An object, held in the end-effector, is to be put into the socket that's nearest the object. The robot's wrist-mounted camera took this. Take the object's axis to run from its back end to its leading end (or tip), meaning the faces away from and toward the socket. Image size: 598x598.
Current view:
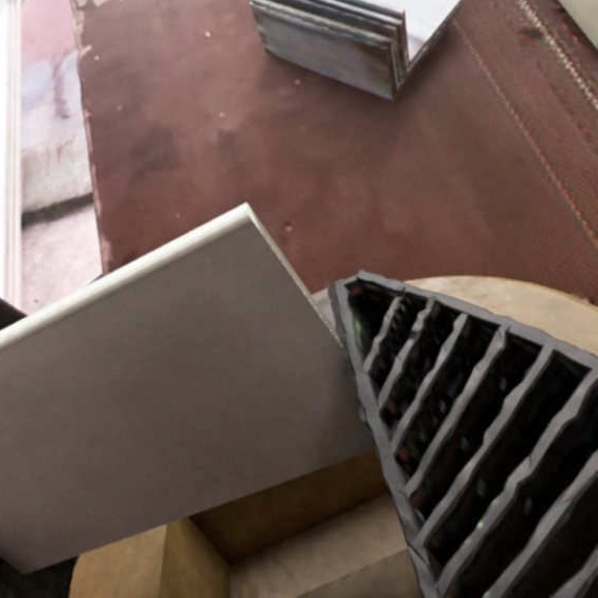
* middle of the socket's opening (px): [315, 492]
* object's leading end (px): [199, 423]
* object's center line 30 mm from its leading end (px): [73, 284]
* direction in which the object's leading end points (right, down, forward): [0.54, 0.74, 0.40]
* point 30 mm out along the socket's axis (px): [211, 354]
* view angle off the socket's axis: 50°
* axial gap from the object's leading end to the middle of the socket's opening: 22.9 mm
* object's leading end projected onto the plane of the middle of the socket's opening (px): [280, 526]
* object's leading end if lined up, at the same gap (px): [237, 389]

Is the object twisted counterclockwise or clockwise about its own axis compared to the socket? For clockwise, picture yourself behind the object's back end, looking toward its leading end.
clockwise

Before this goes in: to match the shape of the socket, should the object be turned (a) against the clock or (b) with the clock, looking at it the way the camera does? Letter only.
a

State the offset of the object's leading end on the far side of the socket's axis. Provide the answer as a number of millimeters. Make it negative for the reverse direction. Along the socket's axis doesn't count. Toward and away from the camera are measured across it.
-0.3

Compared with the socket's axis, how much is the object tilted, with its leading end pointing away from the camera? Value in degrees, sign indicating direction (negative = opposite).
9

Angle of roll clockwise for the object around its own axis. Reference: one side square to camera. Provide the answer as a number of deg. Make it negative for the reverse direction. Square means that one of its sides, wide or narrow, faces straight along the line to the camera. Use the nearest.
34
